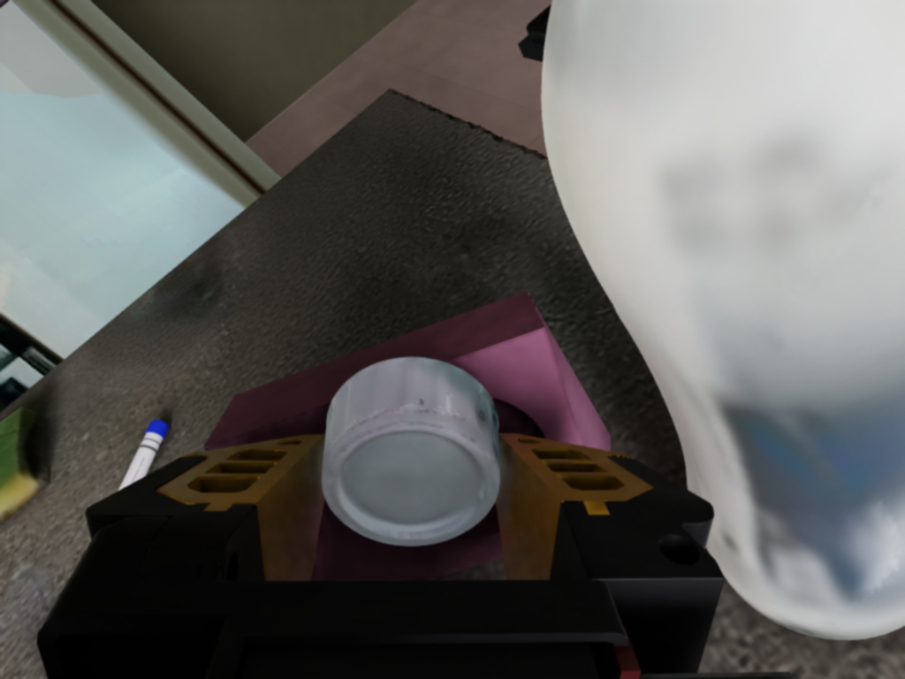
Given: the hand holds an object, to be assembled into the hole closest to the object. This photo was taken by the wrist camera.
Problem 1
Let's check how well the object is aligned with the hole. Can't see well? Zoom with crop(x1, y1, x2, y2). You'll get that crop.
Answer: crop(150, 160, 660, 670)
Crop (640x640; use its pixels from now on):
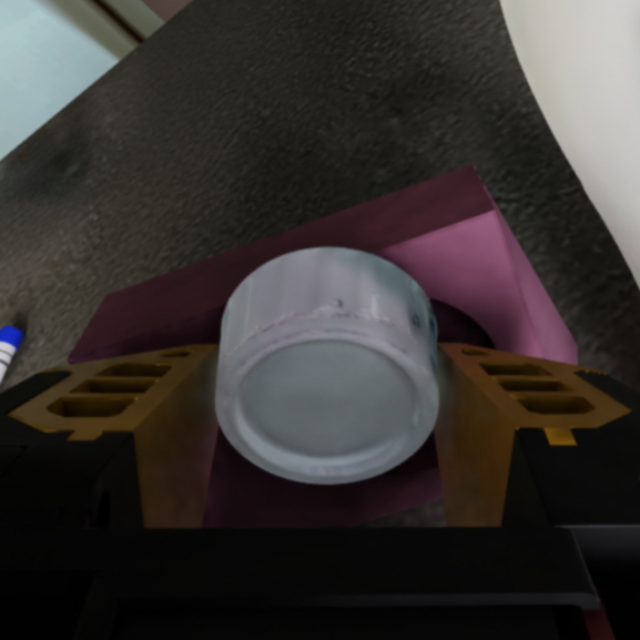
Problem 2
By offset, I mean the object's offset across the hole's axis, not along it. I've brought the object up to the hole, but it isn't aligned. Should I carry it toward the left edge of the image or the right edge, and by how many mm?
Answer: The right edge, 14.5 mm
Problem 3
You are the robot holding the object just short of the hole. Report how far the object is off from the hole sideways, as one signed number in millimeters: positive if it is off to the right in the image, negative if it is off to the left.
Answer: -14.5 mm
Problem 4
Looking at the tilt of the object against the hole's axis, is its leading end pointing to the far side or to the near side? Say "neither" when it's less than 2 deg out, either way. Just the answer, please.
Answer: Near side
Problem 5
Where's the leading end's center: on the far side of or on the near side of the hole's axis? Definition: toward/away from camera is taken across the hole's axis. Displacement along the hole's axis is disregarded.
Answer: Near side
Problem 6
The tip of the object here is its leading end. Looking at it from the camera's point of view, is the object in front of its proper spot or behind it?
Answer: front
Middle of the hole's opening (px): [397, 389]
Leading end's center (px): [330, 334]
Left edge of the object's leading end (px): [222, 338]
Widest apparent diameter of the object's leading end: 215 px
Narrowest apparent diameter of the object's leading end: 166 px
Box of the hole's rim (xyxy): [289, 295, 503, 474]
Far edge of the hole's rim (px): [398, 474]
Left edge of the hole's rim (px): [289, 394]
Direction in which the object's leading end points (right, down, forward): [-0.03, -0.53, 0.85]
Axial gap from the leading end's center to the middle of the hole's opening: 6.8 mm
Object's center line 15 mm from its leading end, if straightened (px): [328, 374]
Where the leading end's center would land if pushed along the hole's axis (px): [330, 318]
